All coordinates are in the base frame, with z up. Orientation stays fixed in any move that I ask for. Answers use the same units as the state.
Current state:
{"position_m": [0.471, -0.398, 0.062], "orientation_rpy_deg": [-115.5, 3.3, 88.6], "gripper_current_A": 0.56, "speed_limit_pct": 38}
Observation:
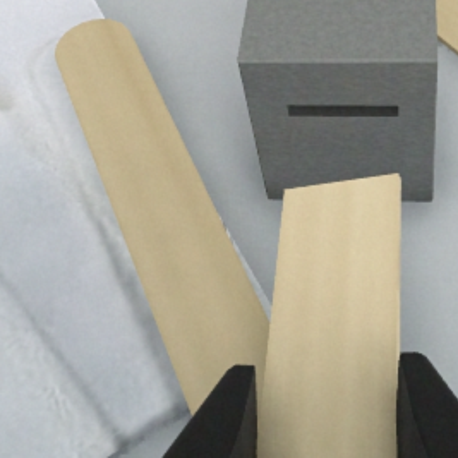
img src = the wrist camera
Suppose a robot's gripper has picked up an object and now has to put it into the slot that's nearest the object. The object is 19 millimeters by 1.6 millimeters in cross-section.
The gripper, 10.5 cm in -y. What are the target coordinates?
[0.471, -0.503, 0.062]
